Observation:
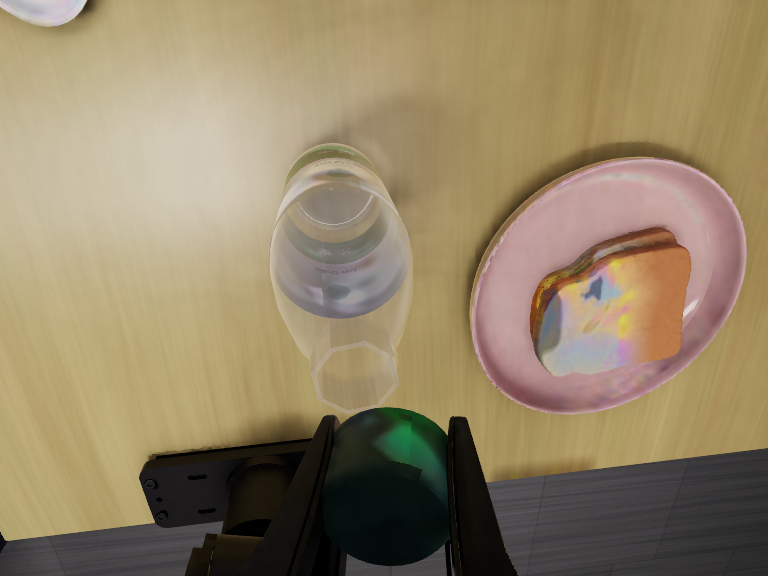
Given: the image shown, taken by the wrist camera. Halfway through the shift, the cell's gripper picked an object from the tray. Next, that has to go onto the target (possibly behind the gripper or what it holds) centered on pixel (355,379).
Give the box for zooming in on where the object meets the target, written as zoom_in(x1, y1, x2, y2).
zoom_in(230, 250, 540, 560)
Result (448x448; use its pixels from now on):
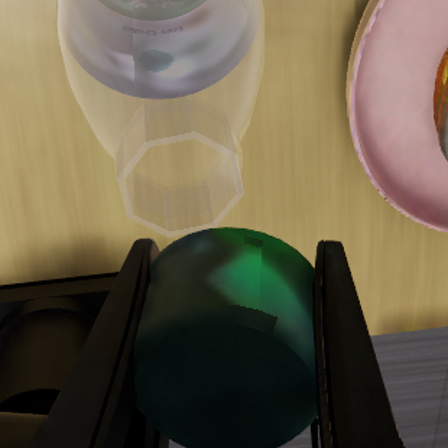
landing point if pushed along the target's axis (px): (217, 221)
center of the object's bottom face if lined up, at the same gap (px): (190, 265)
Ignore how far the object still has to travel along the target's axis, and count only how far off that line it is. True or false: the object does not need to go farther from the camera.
True
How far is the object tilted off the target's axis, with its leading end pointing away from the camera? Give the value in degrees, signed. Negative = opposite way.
+4
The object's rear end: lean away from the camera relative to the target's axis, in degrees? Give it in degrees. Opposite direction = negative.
-4
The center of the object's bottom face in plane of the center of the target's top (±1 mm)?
no
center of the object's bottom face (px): (232, 303)
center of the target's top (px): (181, 186)
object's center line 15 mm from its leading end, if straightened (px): (245, 376)
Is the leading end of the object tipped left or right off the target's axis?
right
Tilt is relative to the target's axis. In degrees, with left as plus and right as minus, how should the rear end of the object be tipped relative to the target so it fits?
-11°
